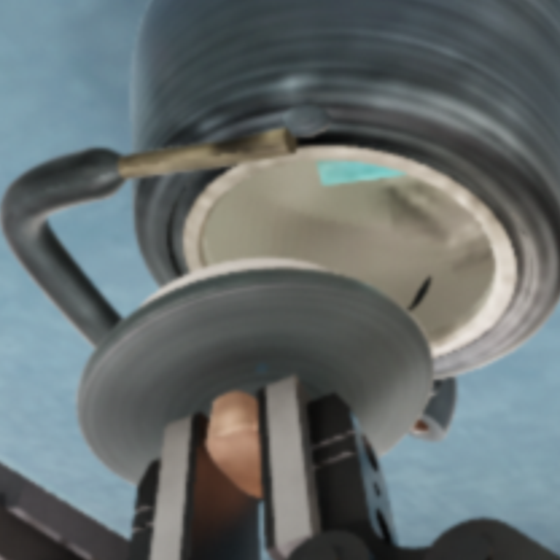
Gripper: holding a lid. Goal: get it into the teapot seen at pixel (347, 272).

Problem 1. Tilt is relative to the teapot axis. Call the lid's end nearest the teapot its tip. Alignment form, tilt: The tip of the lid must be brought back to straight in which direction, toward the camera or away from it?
The tip must be brought back 8.8° toward the camera.
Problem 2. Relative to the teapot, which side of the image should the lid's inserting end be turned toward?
Right
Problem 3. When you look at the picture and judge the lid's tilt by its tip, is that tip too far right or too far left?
The tip is too far left.
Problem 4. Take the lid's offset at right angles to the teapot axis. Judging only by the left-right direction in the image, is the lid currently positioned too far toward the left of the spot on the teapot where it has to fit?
Yes
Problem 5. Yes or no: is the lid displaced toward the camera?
No
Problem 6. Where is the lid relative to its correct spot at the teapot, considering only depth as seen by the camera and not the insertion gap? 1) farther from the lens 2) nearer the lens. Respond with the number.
1
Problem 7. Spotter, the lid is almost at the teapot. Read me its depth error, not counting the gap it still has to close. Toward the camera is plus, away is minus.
-11.2 mm
